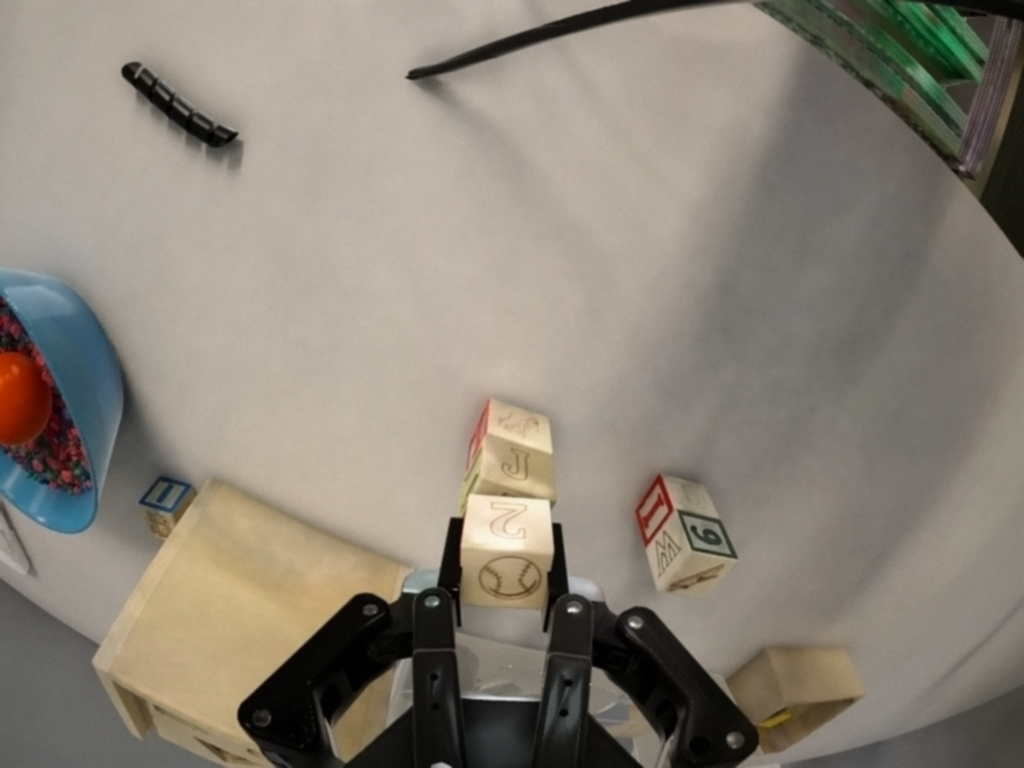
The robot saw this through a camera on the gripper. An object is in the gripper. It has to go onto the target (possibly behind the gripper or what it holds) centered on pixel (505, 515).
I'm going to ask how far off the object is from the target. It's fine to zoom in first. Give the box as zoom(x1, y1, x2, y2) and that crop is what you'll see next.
zoom(420, 470, 590, 640)
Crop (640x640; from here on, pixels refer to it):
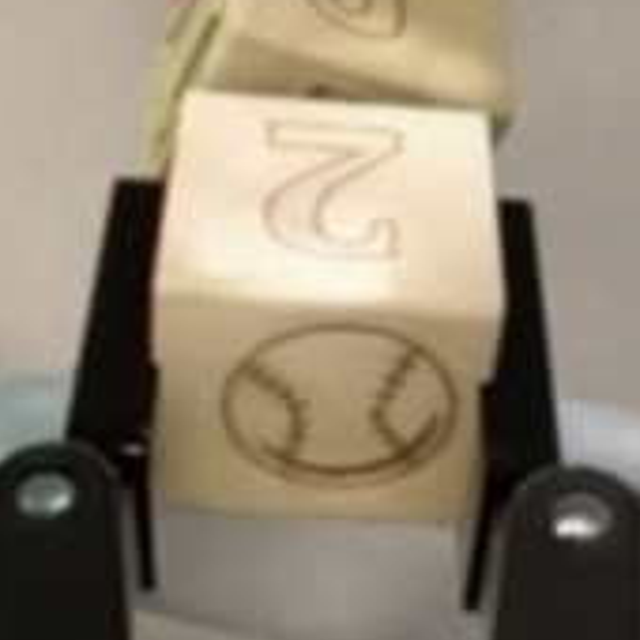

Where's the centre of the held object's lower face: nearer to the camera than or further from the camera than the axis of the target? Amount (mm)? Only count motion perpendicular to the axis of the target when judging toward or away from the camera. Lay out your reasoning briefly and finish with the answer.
Leading end at (324, 212), target at (321, 171)
Gap along the axis ≈ 3.9 mm
Pushed straight on, it lands at (325, 186)
Its miss has a component of 14.9 px further from the camera
Scale that way ≈ 6.87 px/mm
Offset = 14.9 / 6.87 = 2.2 mm
Final answer: 2.2 mm further

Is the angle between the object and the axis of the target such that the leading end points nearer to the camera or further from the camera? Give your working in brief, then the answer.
If it were straight, the object would be seen about 45° from end-on
It's seen about 39° from end-on
Its tail end leans 45 - 39 = 6° nearer to the camera, so its leading end points further from the camera
Final answer: Further

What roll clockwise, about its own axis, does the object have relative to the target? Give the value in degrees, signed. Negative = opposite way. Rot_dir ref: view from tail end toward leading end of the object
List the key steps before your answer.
Across its leading end, its midline runs from (177, 200) to (471, 222)
Matched to the target, that would run from (186, 165) to (458, 256)
So it's rolled about 18° anticlockwise
Final answer: -18

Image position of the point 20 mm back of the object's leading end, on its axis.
(320, 343)

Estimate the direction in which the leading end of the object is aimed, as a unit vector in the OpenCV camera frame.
[0.01, -0.37, 0.93]

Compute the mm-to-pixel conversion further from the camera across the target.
6.9

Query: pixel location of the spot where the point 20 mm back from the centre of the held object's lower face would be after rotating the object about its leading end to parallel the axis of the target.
(322, 358)
